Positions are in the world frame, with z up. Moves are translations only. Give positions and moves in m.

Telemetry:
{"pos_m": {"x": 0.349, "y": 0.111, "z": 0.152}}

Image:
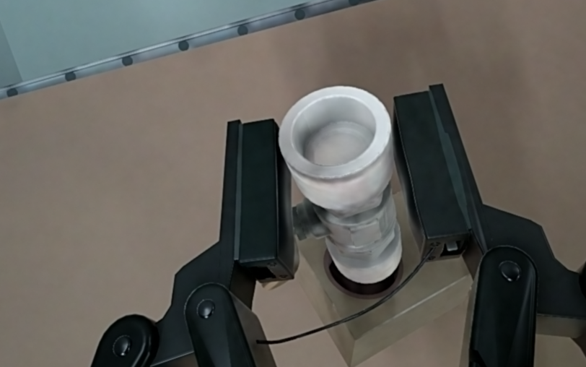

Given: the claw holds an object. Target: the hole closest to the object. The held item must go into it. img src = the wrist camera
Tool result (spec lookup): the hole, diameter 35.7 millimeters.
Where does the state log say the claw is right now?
{"x": 0.349, "y": 0.111, "z": 0.152}
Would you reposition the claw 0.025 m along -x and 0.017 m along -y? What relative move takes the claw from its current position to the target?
{"x": -0.025, "y": -0.017, "z": 0.000}
